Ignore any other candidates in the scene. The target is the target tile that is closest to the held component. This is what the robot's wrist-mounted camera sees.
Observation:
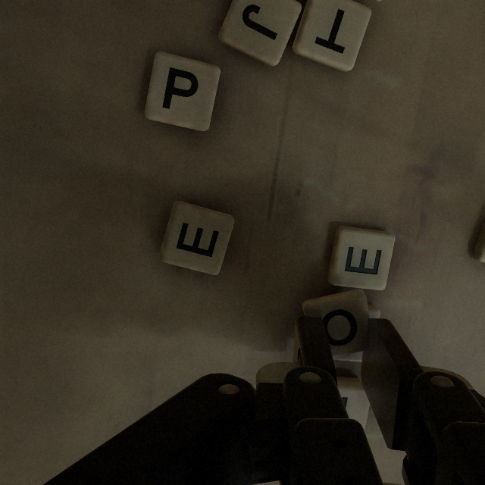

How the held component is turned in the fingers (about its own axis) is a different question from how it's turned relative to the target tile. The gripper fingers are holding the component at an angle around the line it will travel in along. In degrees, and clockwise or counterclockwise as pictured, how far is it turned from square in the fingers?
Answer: 14 degrees, counterclockwise

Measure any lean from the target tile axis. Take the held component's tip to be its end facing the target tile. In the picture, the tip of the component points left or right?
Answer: right

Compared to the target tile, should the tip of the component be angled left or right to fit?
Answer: Left.

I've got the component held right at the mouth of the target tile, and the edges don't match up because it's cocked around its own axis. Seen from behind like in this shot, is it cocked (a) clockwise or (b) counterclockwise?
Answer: b

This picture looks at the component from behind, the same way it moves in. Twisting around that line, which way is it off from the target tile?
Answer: Counterclockwise.

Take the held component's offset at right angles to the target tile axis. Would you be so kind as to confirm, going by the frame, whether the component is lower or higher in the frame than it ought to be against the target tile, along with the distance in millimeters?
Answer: Higher, 6.8 mm

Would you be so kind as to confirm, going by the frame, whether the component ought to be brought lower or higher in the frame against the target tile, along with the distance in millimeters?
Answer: Lower, 6.8 mm

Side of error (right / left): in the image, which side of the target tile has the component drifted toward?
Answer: Left

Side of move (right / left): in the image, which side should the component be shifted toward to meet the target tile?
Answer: Right

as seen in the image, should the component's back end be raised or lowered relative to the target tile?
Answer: it should be raised.
